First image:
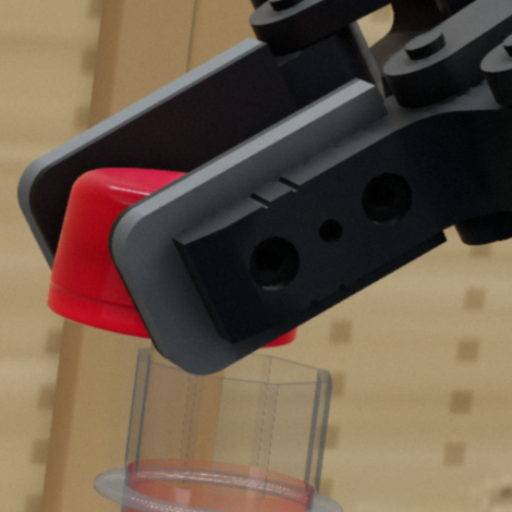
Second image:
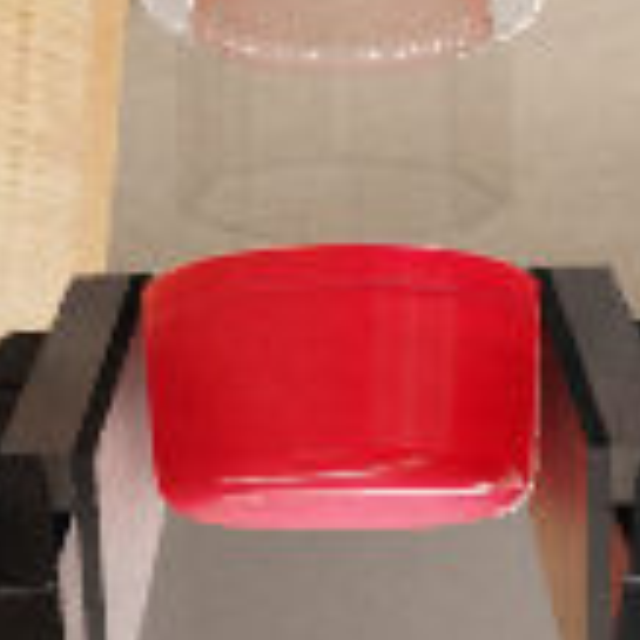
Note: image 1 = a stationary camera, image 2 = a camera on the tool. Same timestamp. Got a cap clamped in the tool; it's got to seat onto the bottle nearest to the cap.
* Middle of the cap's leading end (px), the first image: (171, 323)
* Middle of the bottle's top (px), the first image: (234, 365)
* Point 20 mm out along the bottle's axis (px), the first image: (254, 210)
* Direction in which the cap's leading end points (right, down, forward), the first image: [-0.13, 0.98, 0.16]
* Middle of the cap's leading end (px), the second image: (340, 290)
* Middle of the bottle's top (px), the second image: (343, 204)
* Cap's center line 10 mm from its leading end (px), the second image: (343, 412)
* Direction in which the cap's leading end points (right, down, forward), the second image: [-0.01, -0.94, 0.35]
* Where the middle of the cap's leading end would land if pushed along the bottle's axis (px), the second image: (339, 233)
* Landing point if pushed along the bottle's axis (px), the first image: (166, 360)
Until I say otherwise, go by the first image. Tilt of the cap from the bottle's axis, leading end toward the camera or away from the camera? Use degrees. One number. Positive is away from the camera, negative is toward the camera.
1
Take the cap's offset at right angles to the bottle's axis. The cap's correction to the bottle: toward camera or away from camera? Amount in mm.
Away from camera, 2.8 mm.
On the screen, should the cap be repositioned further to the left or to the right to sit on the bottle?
It should be repositioned further to the right.
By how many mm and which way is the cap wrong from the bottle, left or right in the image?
8.6 mm left
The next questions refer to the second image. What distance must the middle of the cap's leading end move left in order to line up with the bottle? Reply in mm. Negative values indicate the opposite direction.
-0.3
